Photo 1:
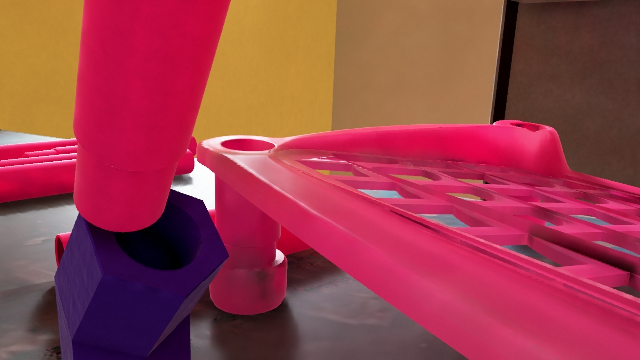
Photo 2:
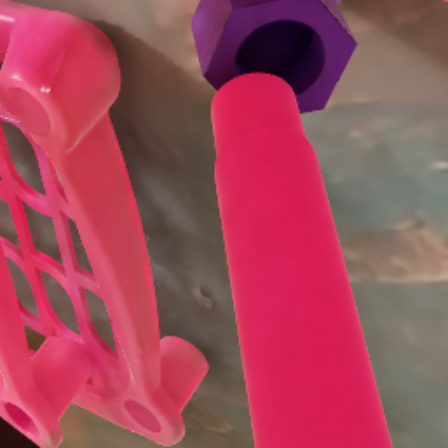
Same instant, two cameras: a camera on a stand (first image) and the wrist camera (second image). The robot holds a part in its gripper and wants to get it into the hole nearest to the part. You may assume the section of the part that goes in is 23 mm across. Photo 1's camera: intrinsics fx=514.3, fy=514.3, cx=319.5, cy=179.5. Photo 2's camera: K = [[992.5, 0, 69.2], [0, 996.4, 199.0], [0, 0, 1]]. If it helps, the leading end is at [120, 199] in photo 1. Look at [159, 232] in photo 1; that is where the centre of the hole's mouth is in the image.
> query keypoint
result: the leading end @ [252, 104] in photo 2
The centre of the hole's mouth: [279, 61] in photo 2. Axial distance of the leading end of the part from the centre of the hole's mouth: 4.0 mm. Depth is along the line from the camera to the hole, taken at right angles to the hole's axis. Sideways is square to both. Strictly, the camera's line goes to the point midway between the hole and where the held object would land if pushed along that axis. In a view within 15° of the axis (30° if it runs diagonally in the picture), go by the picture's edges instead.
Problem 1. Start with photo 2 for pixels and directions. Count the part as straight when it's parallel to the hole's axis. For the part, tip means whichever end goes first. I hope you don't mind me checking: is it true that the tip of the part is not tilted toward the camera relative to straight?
No
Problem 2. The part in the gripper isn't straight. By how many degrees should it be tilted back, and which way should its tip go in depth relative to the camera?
8°, tip away from the camera
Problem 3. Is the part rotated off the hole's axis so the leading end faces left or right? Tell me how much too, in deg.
4° right
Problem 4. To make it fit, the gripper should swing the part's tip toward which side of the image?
Left
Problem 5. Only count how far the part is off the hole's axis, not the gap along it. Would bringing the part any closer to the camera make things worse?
No
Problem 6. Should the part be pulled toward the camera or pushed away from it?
pulled
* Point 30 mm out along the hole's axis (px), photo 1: [200, 157]
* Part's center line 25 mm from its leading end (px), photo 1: [134, 129]
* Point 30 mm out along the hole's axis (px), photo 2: [301, 120]
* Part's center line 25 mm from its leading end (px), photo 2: [265, 167]
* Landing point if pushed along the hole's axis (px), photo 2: [250, 97]
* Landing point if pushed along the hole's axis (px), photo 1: [116, 209]
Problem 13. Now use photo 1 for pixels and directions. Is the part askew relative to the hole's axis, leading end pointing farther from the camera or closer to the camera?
Farther
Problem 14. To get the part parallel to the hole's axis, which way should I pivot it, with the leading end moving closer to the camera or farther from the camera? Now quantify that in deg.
3° closer
